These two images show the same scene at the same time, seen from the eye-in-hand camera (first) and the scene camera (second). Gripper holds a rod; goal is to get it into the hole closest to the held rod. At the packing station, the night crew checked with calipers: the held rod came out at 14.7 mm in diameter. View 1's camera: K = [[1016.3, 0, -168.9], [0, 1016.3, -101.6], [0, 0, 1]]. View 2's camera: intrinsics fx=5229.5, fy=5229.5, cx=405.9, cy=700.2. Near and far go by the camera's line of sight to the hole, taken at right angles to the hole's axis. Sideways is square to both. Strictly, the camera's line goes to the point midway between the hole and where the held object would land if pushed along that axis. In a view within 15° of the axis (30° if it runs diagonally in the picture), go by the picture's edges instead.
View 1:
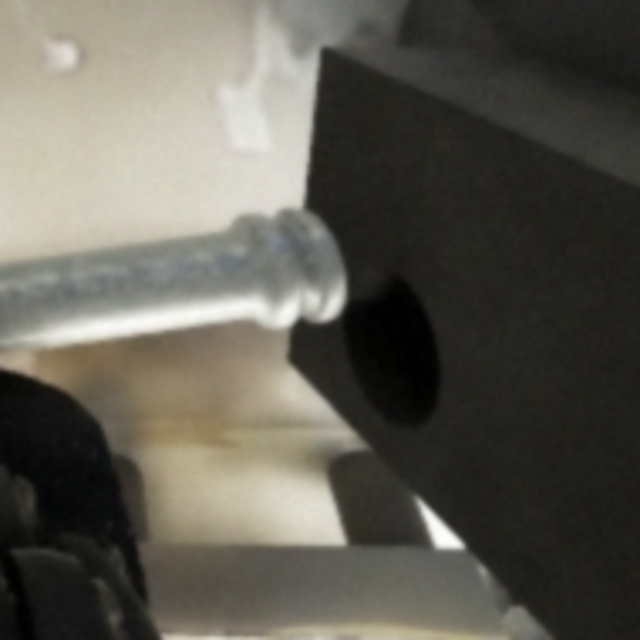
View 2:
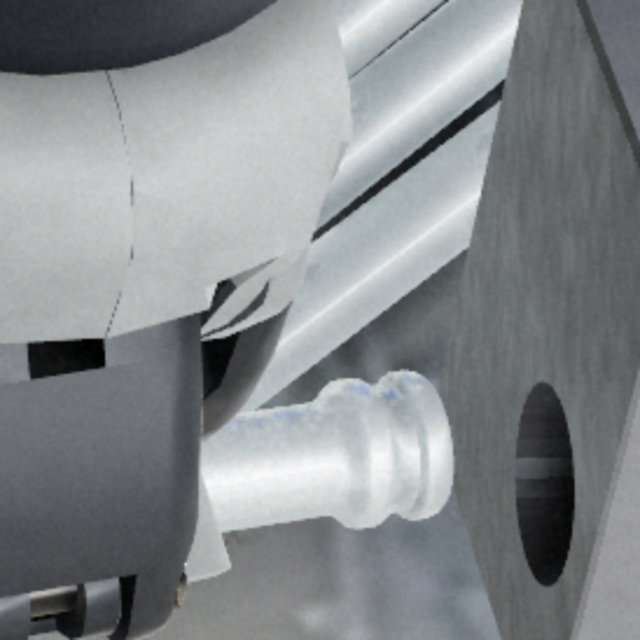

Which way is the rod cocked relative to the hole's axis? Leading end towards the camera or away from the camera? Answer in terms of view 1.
towards
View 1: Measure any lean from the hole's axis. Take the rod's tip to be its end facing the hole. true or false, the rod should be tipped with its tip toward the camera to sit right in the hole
false
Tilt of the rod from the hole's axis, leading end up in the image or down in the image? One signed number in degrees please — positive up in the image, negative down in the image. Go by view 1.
8
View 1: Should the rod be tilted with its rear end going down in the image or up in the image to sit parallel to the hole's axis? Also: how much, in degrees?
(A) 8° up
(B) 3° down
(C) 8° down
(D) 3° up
A
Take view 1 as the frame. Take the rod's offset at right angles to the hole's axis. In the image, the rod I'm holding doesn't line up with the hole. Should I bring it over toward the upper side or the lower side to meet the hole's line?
lower
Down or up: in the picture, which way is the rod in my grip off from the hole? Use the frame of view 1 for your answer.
up
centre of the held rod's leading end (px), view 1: (318, 261)
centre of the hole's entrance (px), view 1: (388, 345)
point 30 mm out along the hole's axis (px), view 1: (174, 345)
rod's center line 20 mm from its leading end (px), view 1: (175, 282)
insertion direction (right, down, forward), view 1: [0.99, 0.04, 0.10]
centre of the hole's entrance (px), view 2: (544, 484)
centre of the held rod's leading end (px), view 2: (426, 442)
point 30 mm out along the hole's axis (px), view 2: (245, 492)
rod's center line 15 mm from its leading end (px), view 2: (285, 464)
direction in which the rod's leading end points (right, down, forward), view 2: [0.92, -0.16, 0.36]
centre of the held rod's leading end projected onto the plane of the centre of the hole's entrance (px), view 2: (515, 440)
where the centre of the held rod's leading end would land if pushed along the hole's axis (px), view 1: (381, 262)
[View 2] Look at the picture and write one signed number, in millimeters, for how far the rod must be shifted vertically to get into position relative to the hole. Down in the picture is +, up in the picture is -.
+4.4 mm
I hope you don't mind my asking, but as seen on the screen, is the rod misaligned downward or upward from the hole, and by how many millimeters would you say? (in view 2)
Upward, 4.4 mm
